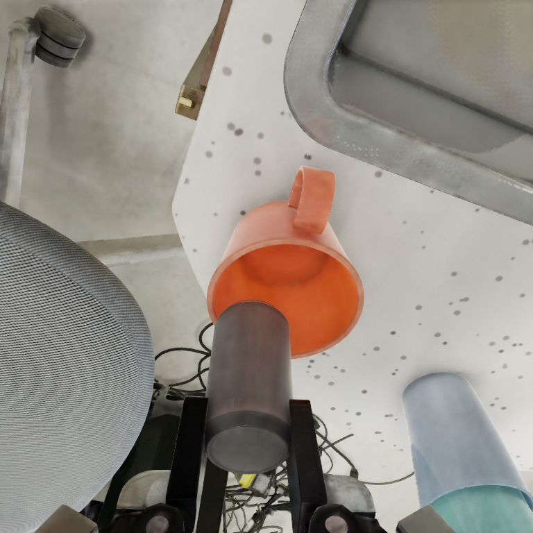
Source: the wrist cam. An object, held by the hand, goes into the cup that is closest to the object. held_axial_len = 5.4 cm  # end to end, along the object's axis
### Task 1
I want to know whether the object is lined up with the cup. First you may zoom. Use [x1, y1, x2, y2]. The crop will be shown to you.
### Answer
[90, 170, 400, 480]
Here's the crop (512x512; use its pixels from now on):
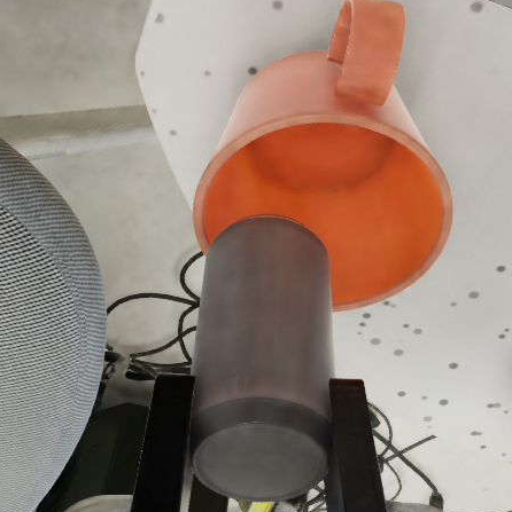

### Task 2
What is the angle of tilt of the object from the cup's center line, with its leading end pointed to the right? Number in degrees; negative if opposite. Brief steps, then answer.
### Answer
Leading end at (268, 253)
50 mm back along its center line: (260, 445)
If it were straight, that would be at (259, 446)
The difference has a component of 1.1 px to the right
At about 5.66 px/mm, that's 1.1 / 5.66 = 0.2 mm
Its tail end leans asin(0.2 / 50) = 0° that way
=> 0

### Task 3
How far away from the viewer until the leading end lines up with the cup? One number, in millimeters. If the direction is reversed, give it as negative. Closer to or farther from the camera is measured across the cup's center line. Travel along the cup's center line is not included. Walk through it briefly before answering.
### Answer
Leading end at (268, 253), cup at (322, 223)
Gap along the axis ≈ 1.8 mm
Pushed straight in, it lands at (268, 248)
Its miss has a component of 25.0 px away from the viewer
Scale that way ≈ 3.32 px/mm
Offset = 25.0 / 3.32 = 7.5 mm
=> -7.5

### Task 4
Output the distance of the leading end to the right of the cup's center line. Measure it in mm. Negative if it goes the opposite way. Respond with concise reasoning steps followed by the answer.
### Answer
Leading end at (268, 253), cup at (322, 223)
Gap along the axis ≈ 1.8 mm
Pushed straight in, it lands at (268, 248)
Its miss has a component of 54.0 px to the left
Scale that way ≈ 4.42 px/mm
Offset = 54.0 / 4.42 = 12.2 mm
=> -12.2

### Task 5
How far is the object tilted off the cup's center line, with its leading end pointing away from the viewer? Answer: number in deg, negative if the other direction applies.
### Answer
0
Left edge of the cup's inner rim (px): (202, 222)
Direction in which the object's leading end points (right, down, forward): [0.00, -0.58, 0.81]
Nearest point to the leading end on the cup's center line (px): (322, 228)
